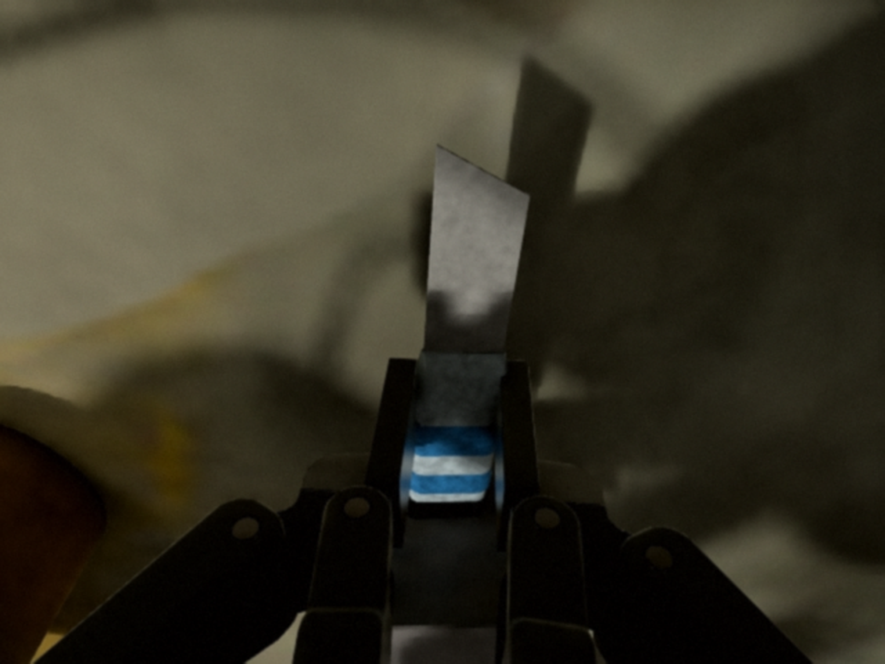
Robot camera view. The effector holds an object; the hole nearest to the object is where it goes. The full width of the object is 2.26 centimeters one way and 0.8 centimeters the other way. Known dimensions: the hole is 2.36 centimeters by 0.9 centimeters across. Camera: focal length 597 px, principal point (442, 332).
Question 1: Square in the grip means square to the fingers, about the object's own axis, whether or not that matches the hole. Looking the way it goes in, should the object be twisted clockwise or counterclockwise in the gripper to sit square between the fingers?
It should be twisted clockwise in the gripper.
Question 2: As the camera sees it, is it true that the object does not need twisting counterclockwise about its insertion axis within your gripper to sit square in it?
Yes
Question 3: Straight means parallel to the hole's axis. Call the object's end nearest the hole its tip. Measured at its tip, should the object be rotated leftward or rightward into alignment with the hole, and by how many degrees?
Rightward, 10°
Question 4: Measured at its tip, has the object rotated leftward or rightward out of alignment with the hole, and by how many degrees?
Leftward, 10°
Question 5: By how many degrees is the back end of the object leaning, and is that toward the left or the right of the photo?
10°, toward the right.
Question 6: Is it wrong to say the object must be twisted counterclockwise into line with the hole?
Yes
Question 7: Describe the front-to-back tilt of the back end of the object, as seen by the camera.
Leaning toward the camera
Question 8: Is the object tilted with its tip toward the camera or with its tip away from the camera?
It's tilted 3° with its tip away from the camera.
